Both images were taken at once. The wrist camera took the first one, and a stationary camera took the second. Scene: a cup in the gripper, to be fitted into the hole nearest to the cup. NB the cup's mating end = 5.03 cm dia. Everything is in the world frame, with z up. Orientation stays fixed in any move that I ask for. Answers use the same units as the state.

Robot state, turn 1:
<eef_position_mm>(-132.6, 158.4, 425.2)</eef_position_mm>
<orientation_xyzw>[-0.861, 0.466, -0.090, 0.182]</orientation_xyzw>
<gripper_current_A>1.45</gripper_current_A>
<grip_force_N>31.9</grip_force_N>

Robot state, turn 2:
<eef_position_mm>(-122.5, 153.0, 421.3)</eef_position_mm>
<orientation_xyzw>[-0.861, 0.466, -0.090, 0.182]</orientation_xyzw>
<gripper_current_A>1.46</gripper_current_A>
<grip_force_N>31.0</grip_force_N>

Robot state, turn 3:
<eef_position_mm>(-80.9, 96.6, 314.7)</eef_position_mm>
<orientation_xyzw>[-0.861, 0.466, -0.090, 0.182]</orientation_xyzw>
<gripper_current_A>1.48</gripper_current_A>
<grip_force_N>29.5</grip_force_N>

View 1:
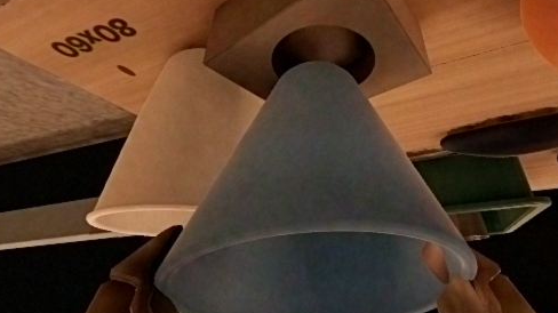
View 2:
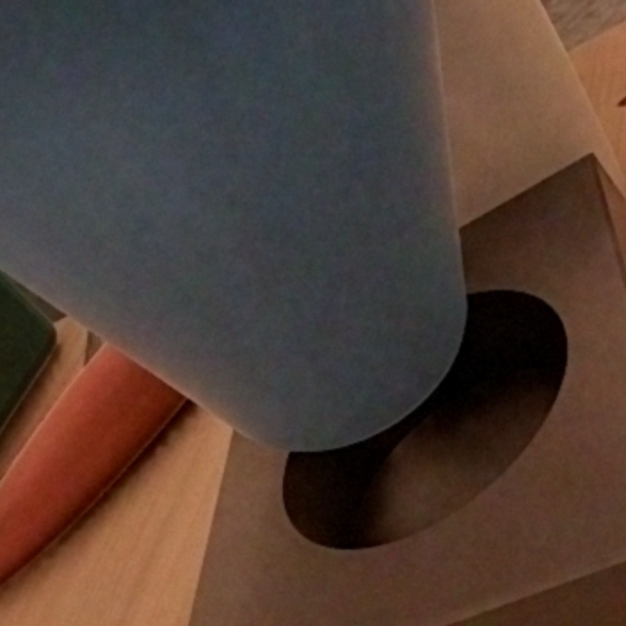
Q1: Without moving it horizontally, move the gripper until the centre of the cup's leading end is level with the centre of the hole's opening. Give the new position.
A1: (-80.9, 96.6, 304.5)

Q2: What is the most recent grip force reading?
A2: 29.5 N

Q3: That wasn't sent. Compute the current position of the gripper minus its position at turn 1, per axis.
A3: (51.7, -61.8, -110.5)

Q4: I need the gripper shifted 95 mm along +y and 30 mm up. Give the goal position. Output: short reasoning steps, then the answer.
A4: Now at (-80.9, 96.6, 314.7)
Move by (0.0, 95.0, 30.0)
x: -80.9 + 0.0 = -80.9
y: 96.6 + 95.0 = 191.6
z: 314.7 + 30.0 = 344.7
So: (-80.9, 191.6, 344.7)
